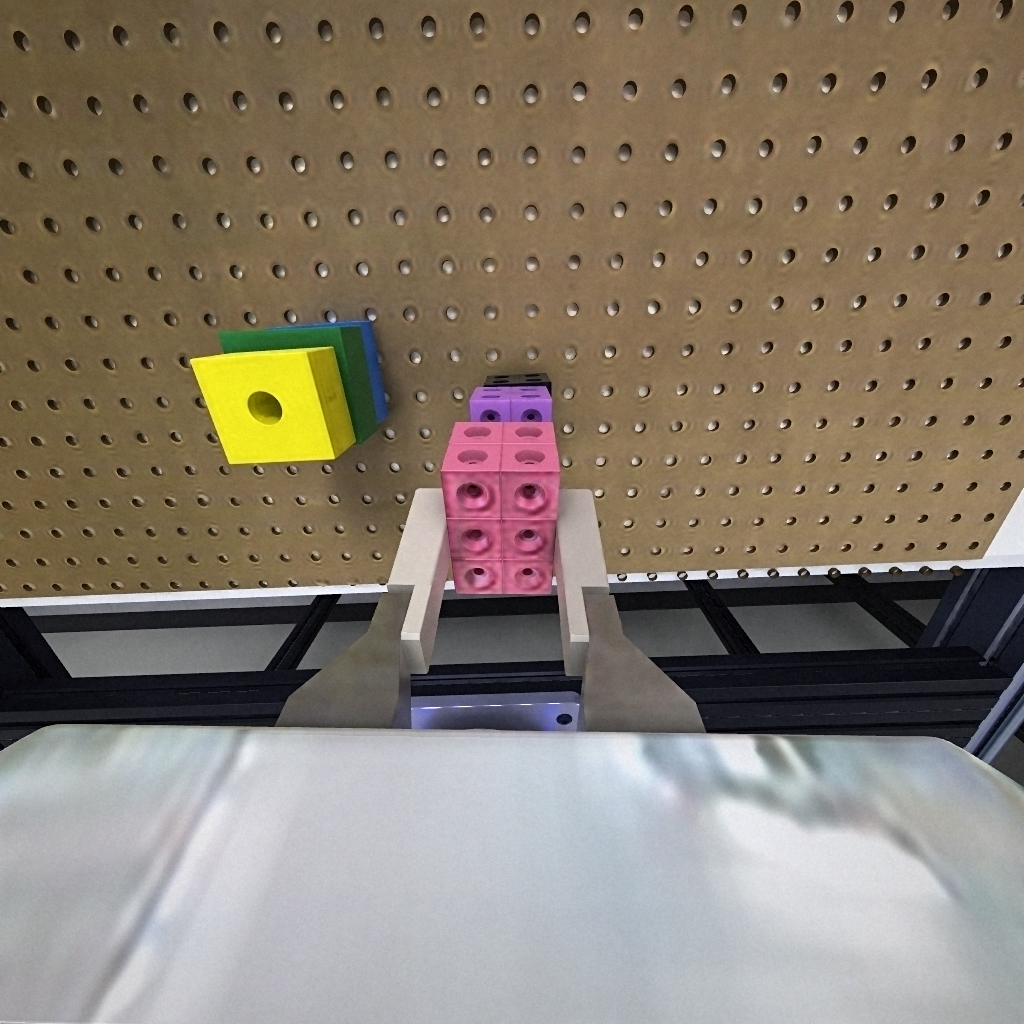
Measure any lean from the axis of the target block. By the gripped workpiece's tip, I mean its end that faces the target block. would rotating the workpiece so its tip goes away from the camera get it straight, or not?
yes

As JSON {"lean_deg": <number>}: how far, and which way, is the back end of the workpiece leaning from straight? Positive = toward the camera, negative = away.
{"lean_deg": -10}

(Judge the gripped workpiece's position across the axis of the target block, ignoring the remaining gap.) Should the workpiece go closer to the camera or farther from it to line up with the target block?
Closer

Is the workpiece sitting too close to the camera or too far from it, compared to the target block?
Too far

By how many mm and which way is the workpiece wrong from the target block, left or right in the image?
2.6 mm left
